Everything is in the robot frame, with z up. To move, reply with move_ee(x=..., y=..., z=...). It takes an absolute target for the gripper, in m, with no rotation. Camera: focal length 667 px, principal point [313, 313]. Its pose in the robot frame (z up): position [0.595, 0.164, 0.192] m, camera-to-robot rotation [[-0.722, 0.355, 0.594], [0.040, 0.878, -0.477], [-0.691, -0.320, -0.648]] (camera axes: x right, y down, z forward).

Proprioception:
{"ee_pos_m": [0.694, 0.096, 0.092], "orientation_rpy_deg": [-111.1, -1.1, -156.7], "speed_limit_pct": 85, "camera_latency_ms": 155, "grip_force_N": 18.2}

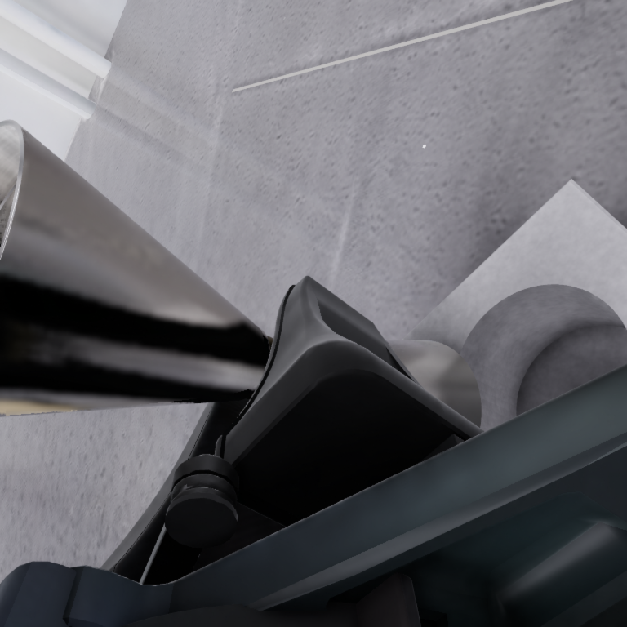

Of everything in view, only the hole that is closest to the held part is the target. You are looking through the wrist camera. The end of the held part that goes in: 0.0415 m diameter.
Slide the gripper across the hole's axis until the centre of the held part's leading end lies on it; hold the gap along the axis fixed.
move_ee(x=0.660, y=0.094, z=0.092)
